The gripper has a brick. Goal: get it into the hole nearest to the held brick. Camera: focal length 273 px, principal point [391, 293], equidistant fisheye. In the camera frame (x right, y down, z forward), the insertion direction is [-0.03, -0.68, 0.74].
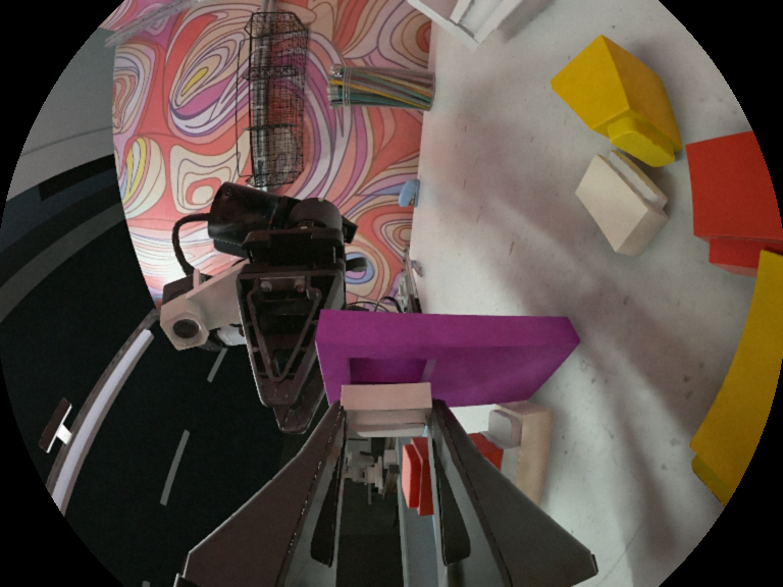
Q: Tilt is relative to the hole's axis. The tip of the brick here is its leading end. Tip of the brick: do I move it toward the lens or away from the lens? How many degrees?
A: Away from the lens, 8°
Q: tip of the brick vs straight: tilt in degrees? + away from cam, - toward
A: -8°
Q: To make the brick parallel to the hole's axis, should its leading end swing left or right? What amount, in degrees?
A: Left, 1°
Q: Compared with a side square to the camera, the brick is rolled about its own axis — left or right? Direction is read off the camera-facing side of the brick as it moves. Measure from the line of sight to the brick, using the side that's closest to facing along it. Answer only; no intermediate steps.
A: Left
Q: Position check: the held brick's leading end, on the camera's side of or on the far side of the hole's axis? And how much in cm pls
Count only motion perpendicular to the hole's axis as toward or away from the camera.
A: Far side, 0.29 cm
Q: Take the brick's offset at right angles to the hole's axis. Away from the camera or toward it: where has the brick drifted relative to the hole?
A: Away from it
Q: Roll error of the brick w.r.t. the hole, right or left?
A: Left
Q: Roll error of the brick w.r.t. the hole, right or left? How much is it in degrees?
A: Left, 10°
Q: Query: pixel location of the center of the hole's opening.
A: [388, 381]
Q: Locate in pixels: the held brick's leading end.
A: [389, 397]
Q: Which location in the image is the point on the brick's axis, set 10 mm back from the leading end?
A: [389, 421]
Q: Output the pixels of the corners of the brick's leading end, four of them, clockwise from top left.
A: [341, 384], [430, 382], [426, 406], [357, 408]
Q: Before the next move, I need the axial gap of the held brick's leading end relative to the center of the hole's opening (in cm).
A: 0.62 cm
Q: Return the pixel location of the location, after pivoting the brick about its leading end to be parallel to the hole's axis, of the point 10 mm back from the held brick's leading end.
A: [389, 420]
